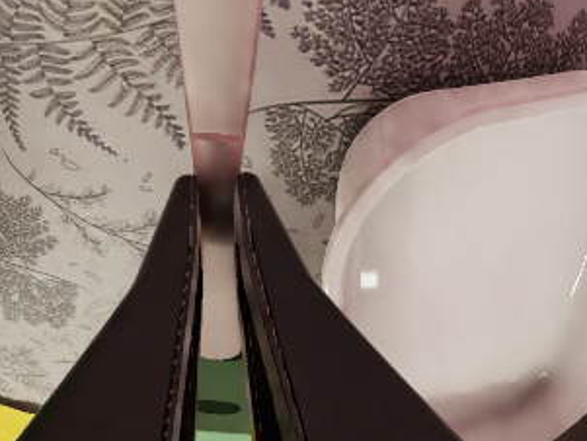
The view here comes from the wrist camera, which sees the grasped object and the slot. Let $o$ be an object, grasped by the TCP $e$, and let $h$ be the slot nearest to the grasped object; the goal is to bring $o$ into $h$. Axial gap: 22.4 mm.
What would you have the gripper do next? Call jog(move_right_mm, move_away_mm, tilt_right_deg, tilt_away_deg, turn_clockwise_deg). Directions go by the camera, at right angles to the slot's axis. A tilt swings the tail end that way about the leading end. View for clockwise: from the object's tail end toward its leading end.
jog(0.0, -5.0, 0, 17, 0)

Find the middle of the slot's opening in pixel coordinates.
[214, 407]

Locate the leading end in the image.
[215, 357]

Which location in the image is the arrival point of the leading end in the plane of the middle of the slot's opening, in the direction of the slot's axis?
[214, 397]

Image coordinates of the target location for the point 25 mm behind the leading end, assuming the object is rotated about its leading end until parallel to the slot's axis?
[216, 304]

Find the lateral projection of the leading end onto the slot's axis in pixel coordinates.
[215, 368]
